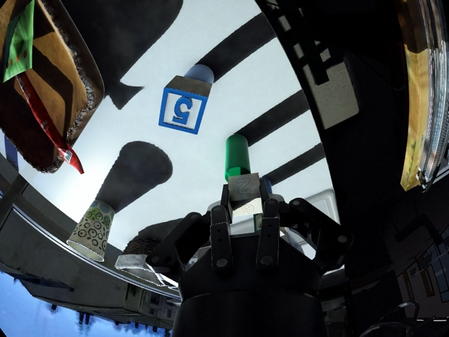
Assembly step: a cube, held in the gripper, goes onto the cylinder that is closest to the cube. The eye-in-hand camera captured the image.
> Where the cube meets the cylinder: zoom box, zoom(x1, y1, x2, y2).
zoom(200, 150, 300, 250)
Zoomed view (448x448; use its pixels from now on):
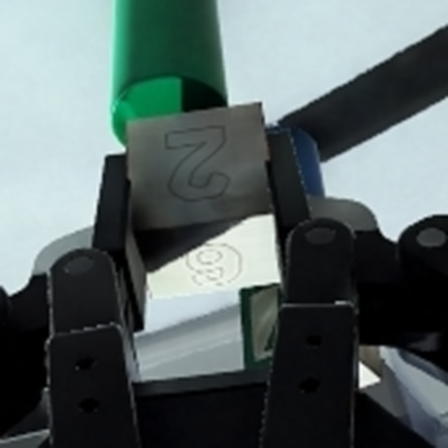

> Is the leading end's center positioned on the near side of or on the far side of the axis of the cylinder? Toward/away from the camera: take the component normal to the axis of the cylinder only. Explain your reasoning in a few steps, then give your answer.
Leading end at (200, 148), cylinder at (170, 121)
Gap along the axis ≈ 7.2 mm
Pushed straight on, it lands at (199, 126)
Its miss has a component of 6.9 px to the far side
Scale that way ≈ 2.97 px/mm
Offset = 6.9 / 2.97 = 2.3 mm
=> Far side

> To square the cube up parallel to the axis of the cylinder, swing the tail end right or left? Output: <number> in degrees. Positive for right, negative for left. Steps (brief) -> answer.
Leading end at (200, 148)
30 mm back along its center line: (210, 259)
If it were straight, that would be at (206, 252)
The difference has a component of 3.9 px right
At about 4.75 px/mm, that's 3.9 / 4.75 = 0.8 mm
Its tail end leans asin(0.8 / 30) = 2° that way, so its leading end points left
=> -2

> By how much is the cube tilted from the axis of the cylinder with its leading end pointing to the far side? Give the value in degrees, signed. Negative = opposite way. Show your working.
If it were straight, the cube would be seen about 47° from end-on
It's seen about 52° from end-on
Its tail end leans 52 - 47 = 5° to the far side, so its leading end points to the near side
=> -5

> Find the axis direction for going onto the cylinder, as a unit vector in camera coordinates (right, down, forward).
[0.03, -0.67, 0.74]

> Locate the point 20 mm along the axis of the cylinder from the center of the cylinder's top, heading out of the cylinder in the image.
(172, 185)

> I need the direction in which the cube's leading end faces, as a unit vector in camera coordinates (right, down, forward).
[-0.01, -0.73, 0.68]

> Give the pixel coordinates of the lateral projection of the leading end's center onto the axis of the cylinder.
(170, 143)
